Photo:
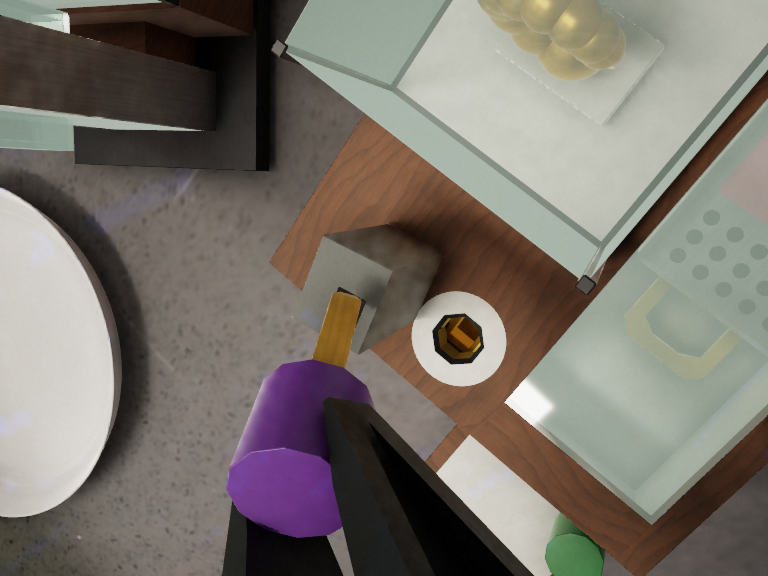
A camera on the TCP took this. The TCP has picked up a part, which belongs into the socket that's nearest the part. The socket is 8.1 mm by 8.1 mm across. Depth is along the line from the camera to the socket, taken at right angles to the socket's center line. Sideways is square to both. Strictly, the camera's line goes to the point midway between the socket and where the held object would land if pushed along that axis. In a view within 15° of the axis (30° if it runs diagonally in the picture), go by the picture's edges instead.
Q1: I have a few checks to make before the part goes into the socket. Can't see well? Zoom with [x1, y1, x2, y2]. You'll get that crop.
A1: [250, 250, 410, 410]
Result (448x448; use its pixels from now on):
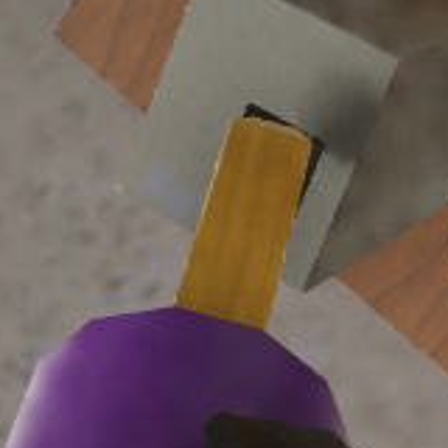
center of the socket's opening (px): [270, 162]
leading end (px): [269, 142]
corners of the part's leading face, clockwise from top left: [243, 107], [309, 124], [294, 177], [229, 160]
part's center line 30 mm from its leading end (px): [202, 382]
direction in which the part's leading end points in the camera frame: [0.11, -0.55, 0.83]
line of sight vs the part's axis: 36 degrees
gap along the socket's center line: 0.80 cm
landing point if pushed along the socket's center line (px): [305, 128]
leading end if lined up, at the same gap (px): [233, 178]

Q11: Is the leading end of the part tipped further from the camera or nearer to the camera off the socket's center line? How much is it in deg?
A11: further, 1 degree

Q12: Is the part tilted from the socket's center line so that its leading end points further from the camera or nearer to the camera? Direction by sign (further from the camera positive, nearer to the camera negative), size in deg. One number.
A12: +1

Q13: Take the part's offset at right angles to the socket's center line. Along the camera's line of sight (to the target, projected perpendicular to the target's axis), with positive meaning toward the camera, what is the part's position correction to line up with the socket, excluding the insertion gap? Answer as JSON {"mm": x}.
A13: {"mm": -4.4}

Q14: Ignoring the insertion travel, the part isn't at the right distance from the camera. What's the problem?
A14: It's too close to the camera.

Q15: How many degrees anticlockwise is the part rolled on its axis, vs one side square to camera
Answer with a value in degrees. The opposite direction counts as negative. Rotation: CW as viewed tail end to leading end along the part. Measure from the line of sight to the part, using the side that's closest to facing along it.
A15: +1

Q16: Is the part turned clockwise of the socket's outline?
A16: No.

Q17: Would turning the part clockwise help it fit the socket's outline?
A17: Yes.

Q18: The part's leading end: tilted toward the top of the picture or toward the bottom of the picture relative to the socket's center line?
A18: up
